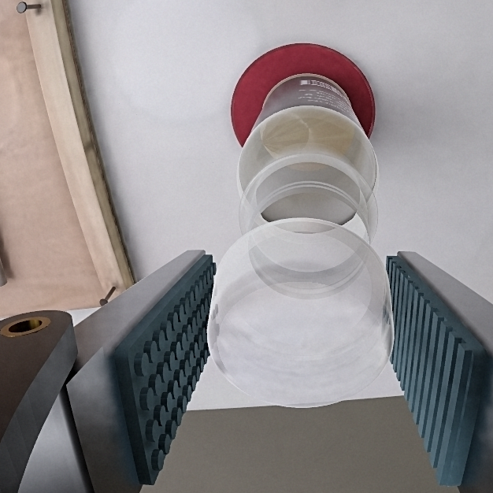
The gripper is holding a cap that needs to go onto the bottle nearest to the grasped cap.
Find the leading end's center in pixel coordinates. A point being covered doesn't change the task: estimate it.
(301, 293)

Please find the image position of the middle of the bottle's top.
(308, 244)

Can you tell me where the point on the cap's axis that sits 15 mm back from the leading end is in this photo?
(300, 333)

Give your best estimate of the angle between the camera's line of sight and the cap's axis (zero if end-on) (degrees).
36

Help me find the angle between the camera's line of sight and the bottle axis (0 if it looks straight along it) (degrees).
27

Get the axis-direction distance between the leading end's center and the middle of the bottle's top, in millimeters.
17

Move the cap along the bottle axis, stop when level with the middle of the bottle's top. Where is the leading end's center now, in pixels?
(302, 258)

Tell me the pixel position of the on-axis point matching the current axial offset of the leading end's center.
(309, 277)

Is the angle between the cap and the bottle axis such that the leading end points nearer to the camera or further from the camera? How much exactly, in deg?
3° nearer

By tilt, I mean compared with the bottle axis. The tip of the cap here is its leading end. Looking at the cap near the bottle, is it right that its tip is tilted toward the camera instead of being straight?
Yes

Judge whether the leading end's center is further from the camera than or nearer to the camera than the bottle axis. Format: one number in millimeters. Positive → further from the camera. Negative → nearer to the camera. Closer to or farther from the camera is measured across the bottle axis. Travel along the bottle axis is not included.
4

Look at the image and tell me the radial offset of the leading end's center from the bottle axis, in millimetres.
5
